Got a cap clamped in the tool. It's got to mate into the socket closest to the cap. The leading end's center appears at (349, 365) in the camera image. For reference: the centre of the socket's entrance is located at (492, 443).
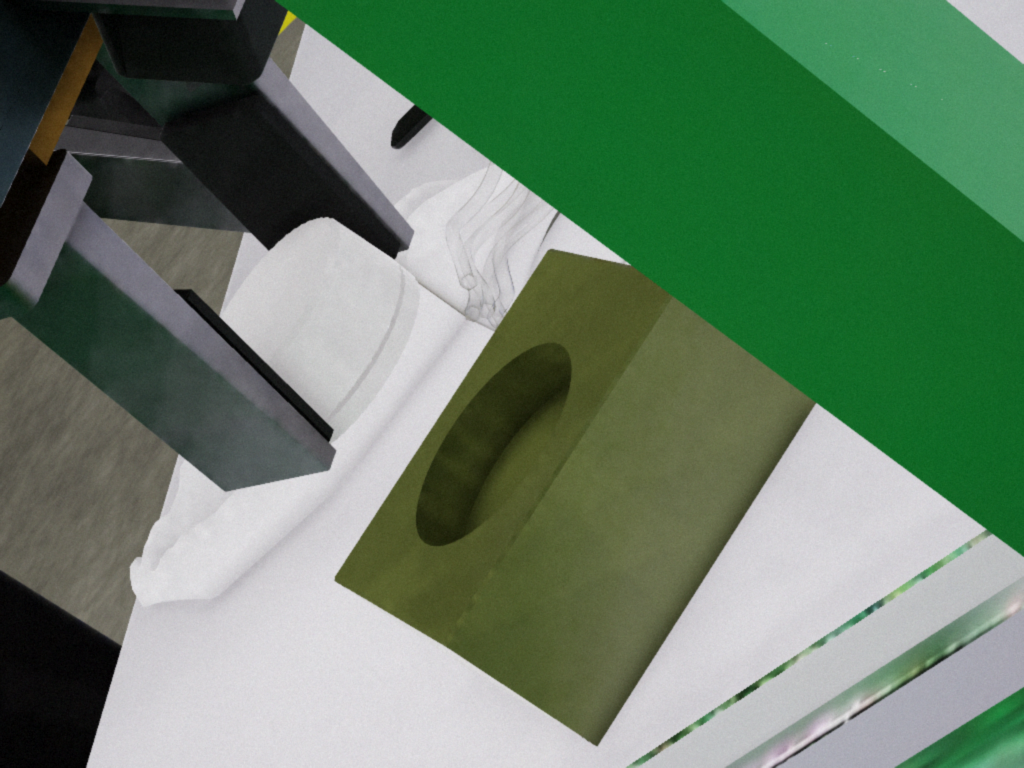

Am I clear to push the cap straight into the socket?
Not yet. Move the cap 3.2 mm toward the top of the picture and 1.5 mm further from the camera. Then guide it straight in.
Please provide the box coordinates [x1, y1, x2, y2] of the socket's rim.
[415, 342, 571, 546]
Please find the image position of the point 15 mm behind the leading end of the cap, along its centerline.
(280, 319)
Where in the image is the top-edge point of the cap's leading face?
(412, 274)
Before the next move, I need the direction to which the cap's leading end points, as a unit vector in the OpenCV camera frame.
[0.75, 0.53, 0.39]
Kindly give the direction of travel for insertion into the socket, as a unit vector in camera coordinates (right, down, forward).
[0.76, 0.54, 0.37]
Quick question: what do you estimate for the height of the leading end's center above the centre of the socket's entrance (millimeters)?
30.6 mm
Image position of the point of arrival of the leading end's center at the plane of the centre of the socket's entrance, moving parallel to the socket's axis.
(484, 460)
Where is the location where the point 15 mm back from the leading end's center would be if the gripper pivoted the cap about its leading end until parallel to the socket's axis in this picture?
(280, 318)
